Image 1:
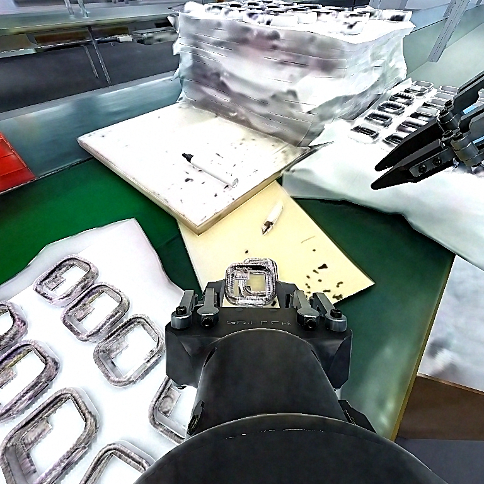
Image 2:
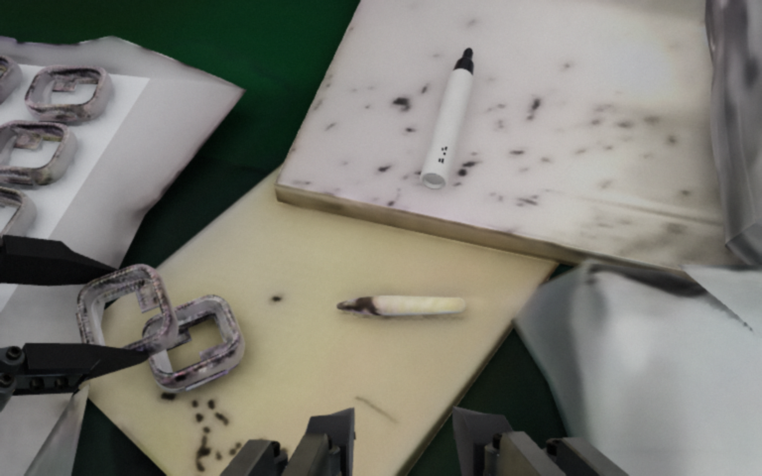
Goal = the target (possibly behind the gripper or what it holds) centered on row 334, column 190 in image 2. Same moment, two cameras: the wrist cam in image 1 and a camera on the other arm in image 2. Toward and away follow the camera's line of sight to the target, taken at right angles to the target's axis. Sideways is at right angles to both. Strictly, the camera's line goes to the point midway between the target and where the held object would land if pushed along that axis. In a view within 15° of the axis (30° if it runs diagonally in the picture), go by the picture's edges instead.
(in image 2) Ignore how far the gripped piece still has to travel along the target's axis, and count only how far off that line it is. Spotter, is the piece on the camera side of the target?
No
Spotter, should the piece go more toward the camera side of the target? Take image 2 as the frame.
Yes
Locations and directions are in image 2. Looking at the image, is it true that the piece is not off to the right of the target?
Yes
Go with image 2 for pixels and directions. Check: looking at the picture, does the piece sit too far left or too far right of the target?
Too far left
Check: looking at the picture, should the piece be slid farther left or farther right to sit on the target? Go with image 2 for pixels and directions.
Farther right
